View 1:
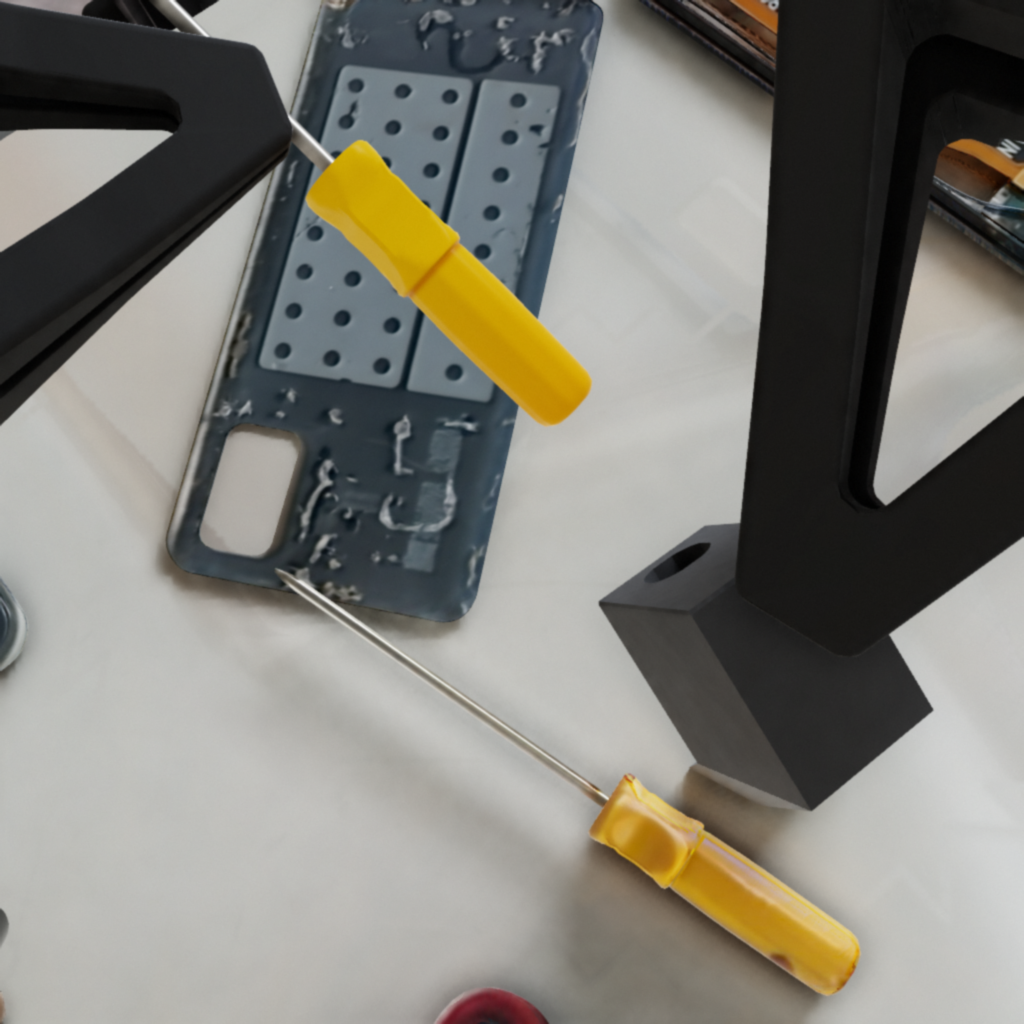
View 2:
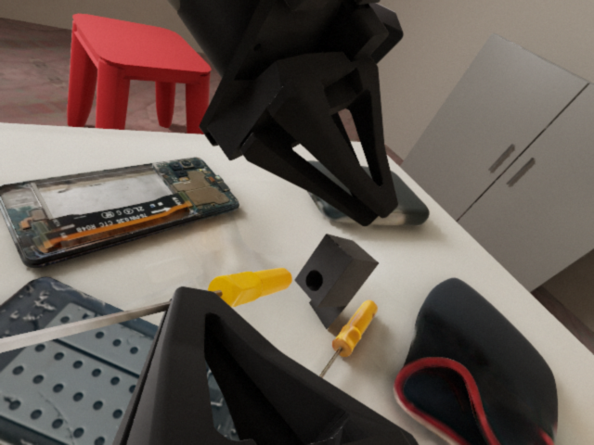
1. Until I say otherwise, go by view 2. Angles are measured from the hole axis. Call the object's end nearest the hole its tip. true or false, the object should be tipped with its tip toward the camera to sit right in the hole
true
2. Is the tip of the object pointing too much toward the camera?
No
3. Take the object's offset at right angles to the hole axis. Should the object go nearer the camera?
No
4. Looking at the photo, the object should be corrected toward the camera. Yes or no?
No
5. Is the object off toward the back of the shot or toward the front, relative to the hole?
Toward the front
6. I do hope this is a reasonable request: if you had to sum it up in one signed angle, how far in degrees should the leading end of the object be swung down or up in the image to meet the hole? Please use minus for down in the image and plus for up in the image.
-8°
